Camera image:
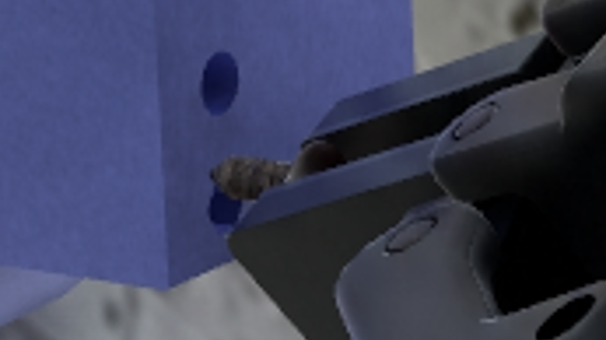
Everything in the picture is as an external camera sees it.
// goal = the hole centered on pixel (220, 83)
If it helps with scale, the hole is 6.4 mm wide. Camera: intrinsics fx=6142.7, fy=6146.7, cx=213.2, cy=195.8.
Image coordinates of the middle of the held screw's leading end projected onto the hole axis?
(245, 86)
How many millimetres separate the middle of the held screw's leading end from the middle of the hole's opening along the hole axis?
3 mm
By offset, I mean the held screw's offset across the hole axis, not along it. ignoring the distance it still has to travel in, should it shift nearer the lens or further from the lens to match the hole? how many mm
further from the lens, 4 mm
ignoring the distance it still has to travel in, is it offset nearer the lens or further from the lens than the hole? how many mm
nearer the lens, 4 mm
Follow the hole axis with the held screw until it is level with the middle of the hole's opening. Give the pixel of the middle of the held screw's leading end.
(187, 170)
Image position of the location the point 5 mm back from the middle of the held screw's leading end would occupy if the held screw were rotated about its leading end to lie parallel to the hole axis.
(254, 180)
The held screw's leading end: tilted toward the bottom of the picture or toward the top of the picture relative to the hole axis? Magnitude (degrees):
0°
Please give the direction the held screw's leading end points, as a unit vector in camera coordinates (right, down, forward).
[-0.71, -0.10, 0.69]
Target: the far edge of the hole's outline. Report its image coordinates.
(238, 85)
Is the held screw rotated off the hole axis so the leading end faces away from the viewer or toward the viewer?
away
